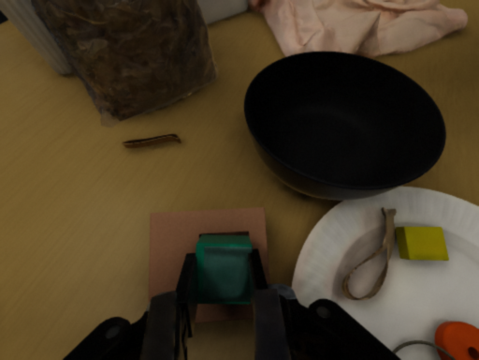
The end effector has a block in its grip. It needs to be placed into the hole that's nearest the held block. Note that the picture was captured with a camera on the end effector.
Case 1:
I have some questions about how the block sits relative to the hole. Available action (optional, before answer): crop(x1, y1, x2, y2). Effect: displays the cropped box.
crop(180, 210, 280, 310)
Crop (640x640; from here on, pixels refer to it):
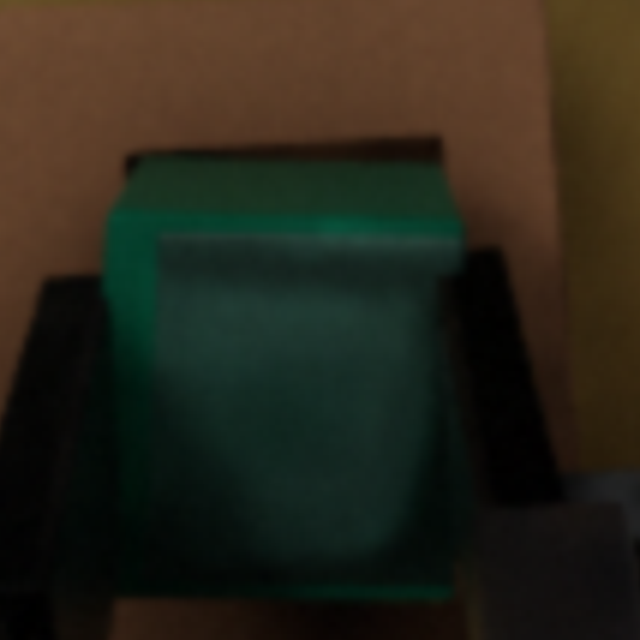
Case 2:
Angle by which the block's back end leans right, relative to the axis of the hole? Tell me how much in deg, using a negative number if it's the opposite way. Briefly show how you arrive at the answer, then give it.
Leading end at (287, 319)
20 mm back along its center line: (281, 388)
If it were straight, that would be at (286, 355)
The difference has a component of 3.8 px left
At about 10.53 px/mm, that's 3.8 / 10.53 = 0.4 mm
Its back end leans asin(0.4 / 20) = 1° that way, so its leading end points right
So: -1
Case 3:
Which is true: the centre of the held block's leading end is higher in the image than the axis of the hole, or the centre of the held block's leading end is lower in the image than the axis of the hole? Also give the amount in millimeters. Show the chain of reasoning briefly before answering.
Leading end at (287, 319), hole at (292, 317)
Gap along the axis ≈ 3.9 mm
Pushed straight in, it lands at (287, 314)
Its miss has a component of 3.6 px toward the top of the picture
Scale that way ≈ 9.38 px/mm
Offset = 3.6 / 9.38 = 0.4 mm
So: 0.4 mm higher
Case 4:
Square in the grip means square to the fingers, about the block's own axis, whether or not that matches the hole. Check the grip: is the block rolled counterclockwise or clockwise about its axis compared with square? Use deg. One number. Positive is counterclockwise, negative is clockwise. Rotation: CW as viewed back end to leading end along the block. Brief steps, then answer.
Across its leading end, its midline runs from (133, 316) to (439, 323)
Square in the fingers, that would run from (133, 332) to (438, 307)
So it's rolled about 6° clockwise
So: -6
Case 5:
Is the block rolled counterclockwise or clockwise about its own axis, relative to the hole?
Clockwise
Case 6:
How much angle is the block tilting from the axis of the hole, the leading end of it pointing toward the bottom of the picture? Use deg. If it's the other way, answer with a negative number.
-9
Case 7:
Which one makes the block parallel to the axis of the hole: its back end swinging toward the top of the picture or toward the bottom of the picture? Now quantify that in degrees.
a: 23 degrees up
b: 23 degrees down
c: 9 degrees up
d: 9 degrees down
c
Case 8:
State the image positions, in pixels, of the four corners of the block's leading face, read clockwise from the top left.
(140, 155), (444, 162), (433, 484), (126, 480)
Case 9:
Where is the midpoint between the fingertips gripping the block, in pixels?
(281, 343)
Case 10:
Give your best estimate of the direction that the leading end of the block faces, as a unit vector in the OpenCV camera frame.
[-0.04, 0.04, 1.00]
